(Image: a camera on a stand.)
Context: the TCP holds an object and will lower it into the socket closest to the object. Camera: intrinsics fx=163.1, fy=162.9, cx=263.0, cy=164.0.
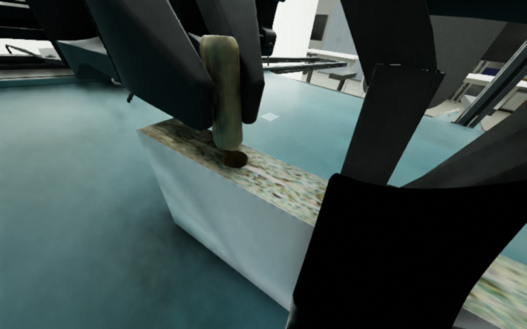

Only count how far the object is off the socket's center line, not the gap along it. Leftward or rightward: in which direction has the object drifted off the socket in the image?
Leftward

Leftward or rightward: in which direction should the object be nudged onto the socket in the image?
Rightward

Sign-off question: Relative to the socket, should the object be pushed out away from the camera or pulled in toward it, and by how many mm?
In toward the camera, 2.7 mm

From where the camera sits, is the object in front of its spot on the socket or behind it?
behind

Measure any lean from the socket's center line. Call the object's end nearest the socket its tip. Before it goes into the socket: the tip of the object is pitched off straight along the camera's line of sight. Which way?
Toward the lens

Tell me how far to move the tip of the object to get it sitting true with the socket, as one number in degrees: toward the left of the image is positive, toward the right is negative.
3°

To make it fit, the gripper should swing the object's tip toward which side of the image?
Left

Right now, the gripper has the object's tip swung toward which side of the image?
Right
